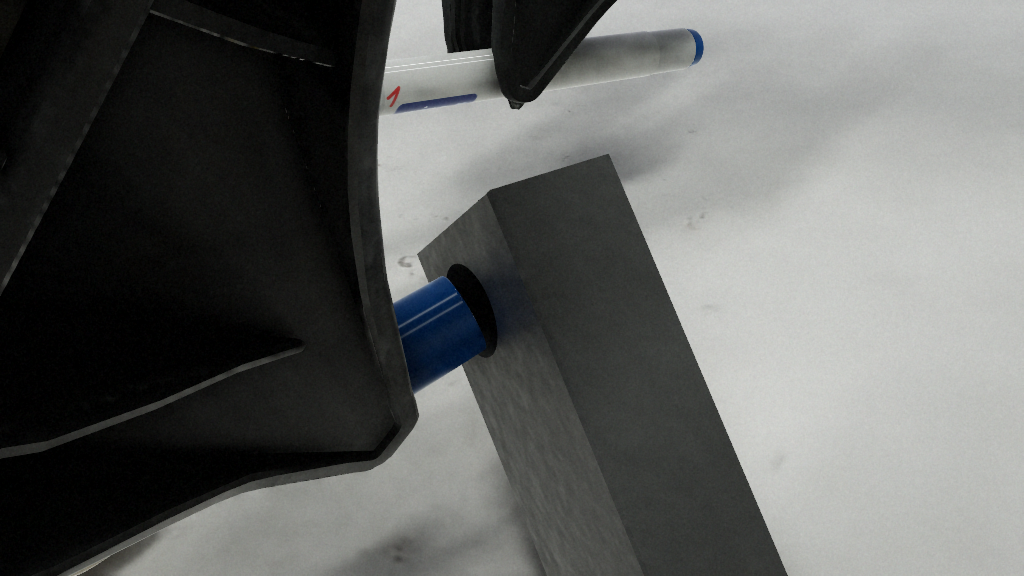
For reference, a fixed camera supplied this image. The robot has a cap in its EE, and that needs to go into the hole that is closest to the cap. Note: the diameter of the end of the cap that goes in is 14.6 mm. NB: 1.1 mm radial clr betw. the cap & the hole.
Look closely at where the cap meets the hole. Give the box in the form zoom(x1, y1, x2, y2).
zoom(360, 180, 570, 390)
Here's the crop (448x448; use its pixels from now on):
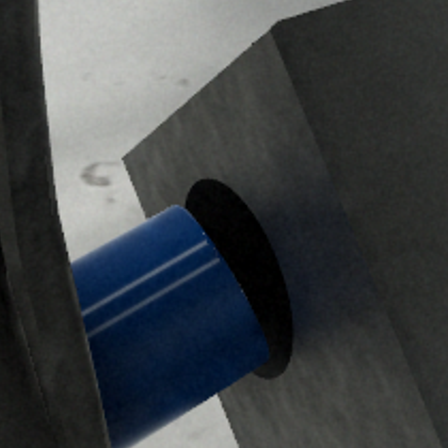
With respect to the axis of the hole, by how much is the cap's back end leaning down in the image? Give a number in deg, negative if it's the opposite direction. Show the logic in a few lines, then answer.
Leading end at [224, 281]
10 mm back along its center line: [111, 346]
If it were straight, that would be at [109, 324]
The difference has a component of 21.2 px down in the image
At about 13.27 px/mm, that's 21.2 / 13.27 = 1.6 mm
Its back end leans asin(1.6 / 10) = 9° that way, so its leading end points up in the image
Answer: 9
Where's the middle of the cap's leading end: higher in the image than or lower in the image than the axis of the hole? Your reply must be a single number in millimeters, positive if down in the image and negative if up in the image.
-0.2
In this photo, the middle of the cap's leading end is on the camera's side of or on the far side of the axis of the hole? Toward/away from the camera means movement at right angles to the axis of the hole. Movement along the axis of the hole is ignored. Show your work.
Leading end at [224, 281], hole at [236, 279]
Gap along the axis ≈ 2.4 mm
Pushed straight in, it lands at [251, 271]
Its miss has a component of 16.8 px towards the camera
Scale that way ≈ 5.23 px/mm
Offset = 16.8 / 5.23 = 3.2 mm
Answer: camera's side
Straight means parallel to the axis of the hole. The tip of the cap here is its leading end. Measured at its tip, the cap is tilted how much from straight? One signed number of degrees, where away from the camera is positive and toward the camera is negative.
-16°
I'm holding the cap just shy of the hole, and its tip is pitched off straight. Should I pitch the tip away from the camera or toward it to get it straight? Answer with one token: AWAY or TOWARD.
AWAY
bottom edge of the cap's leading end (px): [269, 360]
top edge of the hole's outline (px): [198, 180]
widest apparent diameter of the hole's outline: 212 px
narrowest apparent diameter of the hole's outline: 86 px
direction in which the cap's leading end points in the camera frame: [0.85, -0.49, 0.19]
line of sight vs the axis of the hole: 66°
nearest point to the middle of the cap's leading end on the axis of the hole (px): [209, 289]
